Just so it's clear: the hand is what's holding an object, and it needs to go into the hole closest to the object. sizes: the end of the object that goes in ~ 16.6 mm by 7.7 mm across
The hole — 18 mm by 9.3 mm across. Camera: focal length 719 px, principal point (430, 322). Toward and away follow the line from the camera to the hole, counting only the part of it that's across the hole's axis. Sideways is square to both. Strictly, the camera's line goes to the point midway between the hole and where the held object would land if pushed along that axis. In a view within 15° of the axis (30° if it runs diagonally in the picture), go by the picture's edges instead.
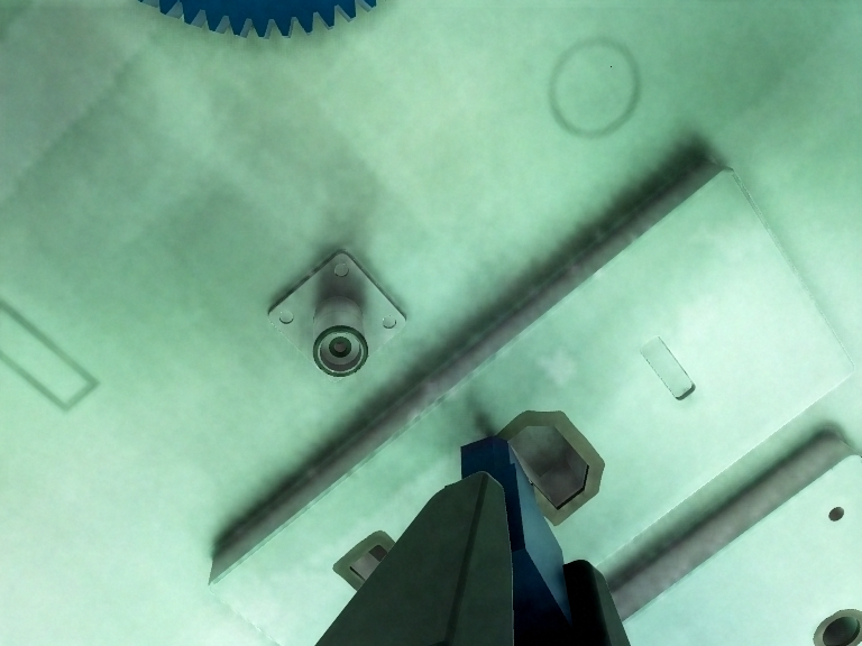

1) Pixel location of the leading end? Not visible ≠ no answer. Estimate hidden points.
(500, 473)

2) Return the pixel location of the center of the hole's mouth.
(551, 463)

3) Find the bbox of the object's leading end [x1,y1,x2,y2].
[460, 435, 534, 509]

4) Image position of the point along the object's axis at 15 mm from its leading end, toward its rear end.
(507, 541)

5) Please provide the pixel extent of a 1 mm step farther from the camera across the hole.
4.6

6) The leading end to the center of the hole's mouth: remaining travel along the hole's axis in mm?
5.6 mm

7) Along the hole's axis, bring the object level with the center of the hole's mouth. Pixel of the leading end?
(493, 456)

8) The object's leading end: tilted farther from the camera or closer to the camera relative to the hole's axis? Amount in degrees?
7 degrees closer

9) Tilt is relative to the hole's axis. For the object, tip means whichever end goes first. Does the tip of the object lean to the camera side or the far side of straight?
It leans to the camera side, by 7°.

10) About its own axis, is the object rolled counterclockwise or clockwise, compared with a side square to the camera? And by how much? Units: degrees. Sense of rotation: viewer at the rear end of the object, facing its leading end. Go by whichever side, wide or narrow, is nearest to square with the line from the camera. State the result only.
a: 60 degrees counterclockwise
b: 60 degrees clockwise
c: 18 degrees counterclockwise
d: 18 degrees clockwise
c

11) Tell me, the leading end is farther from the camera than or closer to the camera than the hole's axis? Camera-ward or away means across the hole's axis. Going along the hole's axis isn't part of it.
closer

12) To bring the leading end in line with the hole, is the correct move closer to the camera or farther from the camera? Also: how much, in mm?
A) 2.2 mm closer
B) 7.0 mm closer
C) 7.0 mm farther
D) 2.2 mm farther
C

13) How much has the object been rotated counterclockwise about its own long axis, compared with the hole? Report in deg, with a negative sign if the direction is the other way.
-11

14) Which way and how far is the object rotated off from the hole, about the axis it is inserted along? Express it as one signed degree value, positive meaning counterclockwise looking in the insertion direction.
-11°
